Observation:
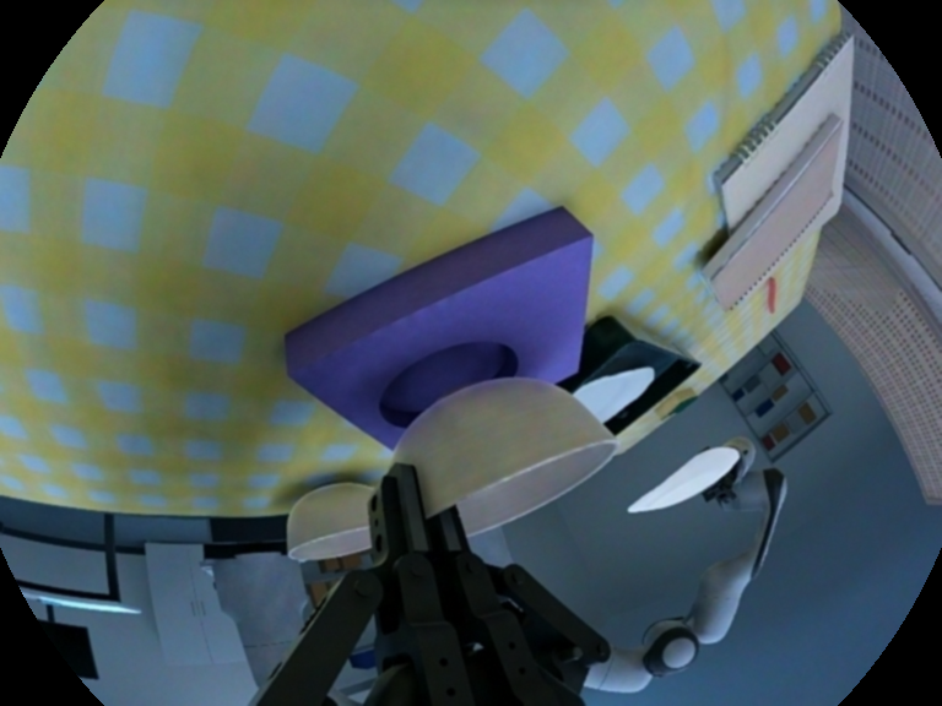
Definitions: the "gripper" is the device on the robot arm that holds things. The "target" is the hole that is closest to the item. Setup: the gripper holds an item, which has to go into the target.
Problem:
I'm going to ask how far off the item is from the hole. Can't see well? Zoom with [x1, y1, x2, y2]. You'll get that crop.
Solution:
[280, 260, 620, 600]
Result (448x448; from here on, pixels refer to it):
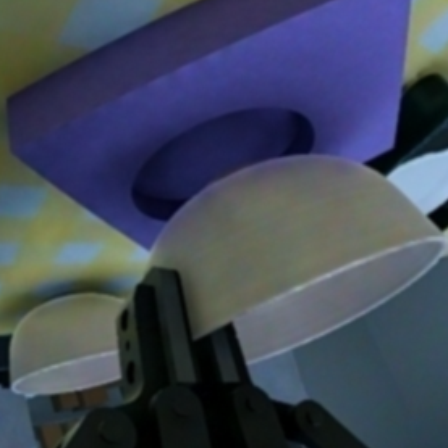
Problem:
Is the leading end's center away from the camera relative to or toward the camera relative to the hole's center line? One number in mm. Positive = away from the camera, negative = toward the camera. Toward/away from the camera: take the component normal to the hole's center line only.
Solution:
-4.2
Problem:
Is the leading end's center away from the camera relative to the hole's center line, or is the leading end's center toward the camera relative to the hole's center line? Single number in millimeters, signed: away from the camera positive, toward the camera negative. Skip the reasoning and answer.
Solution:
-4.2
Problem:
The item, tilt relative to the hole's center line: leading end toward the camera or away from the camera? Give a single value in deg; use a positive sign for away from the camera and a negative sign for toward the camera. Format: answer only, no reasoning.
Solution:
+1.7
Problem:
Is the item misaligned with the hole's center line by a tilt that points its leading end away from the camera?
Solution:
Yes
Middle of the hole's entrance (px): [226, 172]
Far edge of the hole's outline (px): [242, 207]
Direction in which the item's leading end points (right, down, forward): [-0.37, -0.74, 0.56]
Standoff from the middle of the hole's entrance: 14.8 mm
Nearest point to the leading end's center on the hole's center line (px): [238, 201]
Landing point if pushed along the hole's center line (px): [233, 164]
